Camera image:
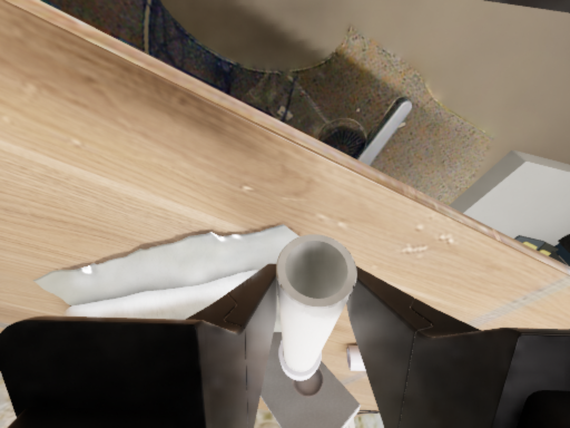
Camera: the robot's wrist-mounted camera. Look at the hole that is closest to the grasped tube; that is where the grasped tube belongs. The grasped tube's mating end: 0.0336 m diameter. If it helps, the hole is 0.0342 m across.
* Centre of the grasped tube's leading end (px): [299, 357]
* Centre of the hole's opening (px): [307, 378]
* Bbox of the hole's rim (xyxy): [292, 362, 322, 396]
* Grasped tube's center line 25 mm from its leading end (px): [300, 352]
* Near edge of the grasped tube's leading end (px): [302, 380]
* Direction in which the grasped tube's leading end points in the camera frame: [0.02, 0.60, 0.80]
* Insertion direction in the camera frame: [0.10, 0.74, 0.67]
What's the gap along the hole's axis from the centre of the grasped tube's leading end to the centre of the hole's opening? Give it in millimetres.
Hard to tell from this far: about 73 to 110 mm. A closer look would settle it.
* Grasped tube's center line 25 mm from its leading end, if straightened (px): [297, 346]
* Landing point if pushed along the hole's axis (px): [305, 390]
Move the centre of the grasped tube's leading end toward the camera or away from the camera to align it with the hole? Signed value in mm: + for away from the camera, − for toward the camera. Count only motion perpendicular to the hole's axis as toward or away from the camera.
+12
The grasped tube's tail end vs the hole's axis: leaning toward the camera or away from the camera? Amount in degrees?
12° toward
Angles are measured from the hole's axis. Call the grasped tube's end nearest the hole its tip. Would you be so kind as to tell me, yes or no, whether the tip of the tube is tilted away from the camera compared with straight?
Yes
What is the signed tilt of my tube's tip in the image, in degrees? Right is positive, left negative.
-3°
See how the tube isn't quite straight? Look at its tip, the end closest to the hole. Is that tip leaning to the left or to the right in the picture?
Left
